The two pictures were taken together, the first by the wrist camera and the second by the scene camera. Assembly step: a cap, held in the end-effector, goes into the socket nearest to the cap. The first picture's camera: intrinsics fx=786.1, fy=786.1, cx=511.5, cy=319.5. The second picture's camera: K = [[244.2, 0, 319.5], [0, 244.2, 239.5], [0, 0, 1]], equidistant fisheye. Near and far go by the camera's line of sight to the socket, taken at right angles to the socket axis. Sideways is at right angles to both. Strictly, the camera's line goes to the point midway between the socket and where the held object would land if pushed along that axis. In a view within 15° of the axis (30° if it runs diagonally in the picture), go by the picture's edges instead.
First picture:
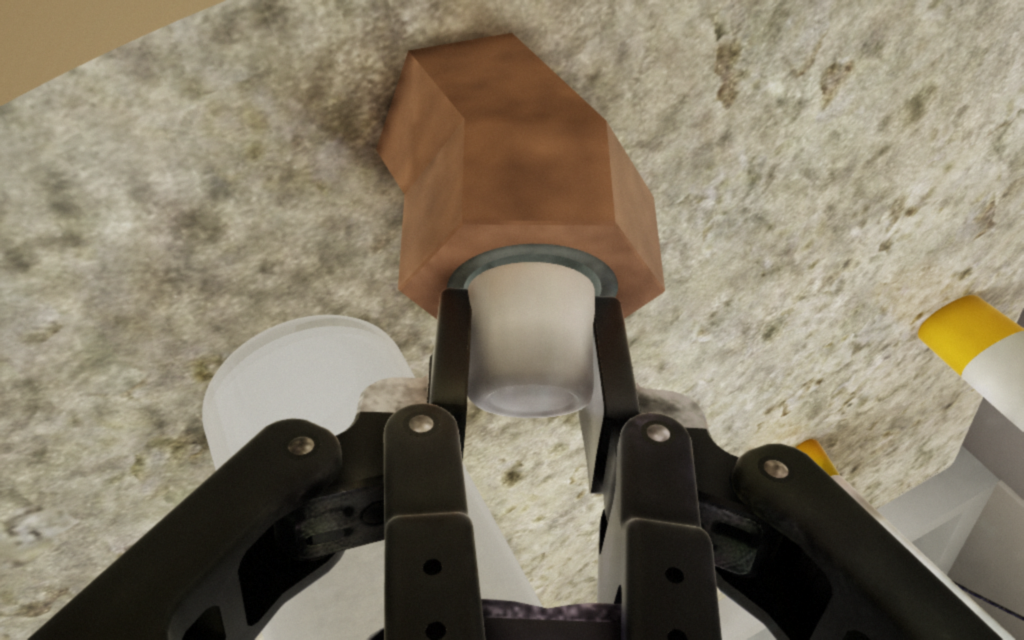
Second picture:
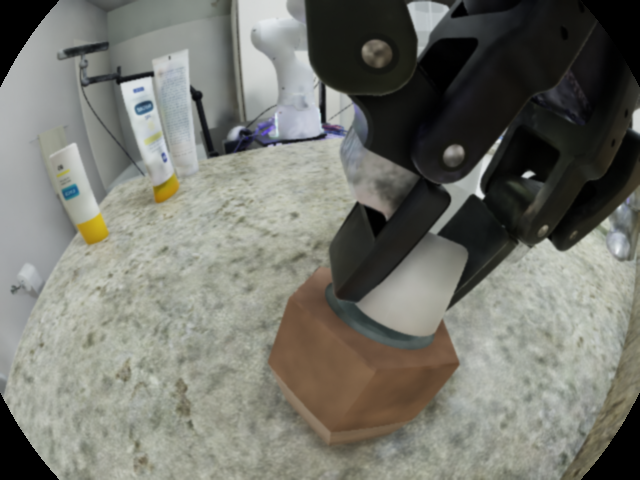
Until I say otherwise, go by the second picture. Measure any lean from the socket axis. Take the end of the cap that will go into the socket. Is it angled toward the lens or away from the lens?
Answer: Toward the lens
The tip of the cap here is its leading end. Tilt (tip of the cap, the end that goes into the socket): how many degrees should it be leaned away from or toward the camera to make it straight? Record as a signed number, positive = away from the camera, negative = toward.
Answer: 4.1°
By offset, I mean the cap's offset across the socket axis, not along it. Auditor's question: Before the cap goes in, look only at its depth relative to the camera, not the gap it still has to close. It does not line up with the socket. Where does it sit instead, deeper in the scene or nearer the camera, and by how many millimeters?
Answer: Nearer the camera, 3.3 mm
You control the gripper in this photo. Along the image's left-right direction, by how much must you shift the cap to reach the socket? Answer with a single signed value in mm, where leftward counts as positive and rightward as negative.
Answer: +3.7 mm
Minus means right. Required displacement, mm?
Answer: 3.7 mm
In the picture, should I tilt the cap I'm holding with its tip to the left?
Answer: Yes
